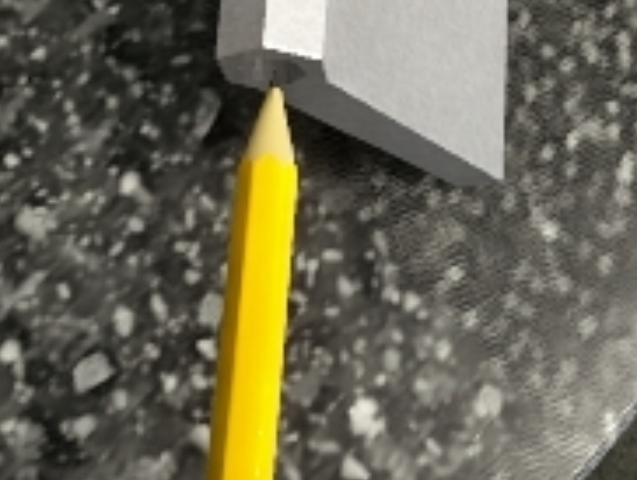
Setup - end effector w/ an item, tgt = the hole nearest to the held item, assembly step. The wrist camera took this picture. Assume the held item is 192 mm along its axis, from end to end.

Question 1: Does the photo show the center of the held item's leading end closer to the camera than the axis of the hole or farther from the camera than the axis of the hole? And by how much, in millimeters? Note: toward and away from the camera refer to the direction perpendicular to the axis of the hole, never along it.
1.7 mm closer
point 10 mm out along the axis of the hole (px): (266, 144)
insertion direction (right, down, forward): [0.08, -0.95, 0.31]
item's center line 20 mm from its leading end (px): (263, 215)
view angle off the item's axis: 63 degrees
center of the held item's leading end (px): (276, 69)
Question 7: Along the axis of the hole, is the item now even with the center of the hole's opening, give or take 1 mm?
yes
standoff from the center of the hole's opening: 0.5 mm
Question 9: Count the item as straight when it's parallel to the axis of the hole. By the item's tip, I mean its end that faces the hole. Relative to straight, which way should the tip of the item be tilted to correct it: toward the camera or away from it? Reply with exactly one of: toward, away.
toward
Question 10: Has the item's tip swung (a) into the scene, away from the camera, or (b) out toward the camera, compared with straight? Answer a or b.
a
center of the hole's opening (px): (273, 71)
